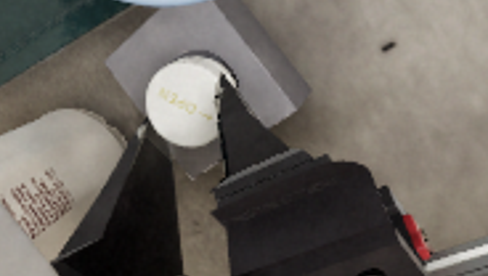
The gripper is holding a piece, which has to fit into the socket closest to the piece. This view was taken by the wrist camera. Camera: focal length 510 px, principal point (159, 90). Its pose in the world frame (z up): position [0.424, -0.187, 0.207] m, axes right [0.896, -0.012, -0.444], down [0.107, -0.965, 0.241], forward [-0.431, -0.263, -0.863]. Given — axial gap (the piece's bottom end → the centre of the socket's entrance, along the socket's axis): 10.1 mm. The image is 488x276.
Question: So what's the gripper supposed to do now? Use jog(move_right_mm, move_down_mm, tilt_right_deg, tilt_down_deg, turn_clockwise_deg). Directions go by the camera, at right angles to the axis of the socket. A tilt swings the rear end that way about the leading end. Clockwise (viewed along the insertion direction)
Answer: jog(-3.2, 0.5, -6, 3, 0)
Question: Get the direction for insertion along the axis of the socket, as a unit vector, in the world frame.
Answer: [0.00, 0.00, -1.00]
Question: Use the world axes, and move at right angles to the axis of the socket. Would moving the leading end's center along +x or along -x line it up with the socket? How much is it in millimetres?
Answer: 3 mm -x
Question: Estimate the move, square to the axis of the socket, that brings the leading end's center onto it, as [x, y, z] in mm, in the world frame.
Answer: [-3.2, -0.5, 0.0]
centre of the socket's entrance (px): (199, 90)
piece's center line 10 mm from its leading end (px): (189, 102)
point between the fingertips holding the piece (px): (195, 106)
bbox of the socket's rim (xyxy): [163, 50, 239, 129]
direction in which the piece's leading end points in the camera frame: [0.35, -0.20, 0.91]
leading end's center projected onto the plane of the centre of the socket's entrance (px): (207, 90)
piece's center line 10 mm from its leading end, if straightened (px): (186, 104)
